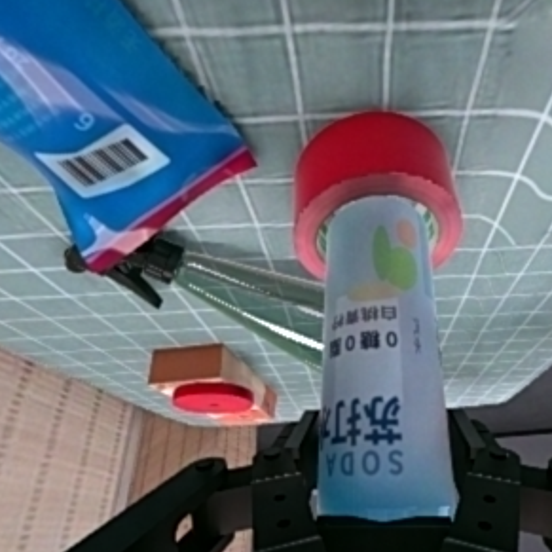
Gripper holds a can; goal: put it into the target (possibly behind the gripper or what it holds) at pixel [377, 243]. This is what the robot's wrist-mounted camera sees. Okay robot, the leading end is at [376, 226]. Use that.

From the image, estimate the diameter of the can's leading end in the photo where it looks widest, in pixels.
85 px
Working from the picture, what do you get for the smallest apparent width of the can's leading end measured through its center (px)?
59 px
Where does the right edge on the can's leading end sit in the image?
[419, 222]
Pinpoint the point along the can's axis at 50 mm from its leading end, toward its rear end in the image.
[379, 311]
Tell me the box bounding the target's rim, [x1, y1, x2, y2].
[316, 195, 439, 279]
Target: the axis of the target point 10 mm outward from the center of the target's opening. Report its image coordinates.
[379, 257]
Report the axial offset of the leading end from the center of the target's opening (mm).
12.5 mm
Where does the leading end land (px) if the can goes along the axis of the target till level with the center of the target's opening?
[374, 208]
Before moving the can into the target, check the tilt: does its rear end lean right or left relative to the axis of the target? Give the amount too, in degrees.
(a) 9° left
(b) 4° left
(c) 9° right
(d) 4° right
b
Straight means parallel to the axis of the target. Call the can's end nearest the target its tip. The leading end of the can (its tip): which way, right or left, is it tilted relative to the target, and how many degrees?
Right, 4°
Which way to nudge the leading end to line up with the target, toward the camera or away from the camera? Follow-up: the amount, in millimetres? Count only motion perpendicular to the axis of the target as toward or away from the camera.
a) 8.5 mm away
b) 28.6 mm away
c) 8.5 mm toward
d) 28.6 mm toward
b
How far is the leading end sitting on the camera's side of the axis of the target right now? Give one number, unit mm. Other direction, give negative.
28.6
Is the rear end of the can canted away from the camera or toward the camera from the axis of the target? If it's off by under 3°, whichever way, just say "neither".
neither
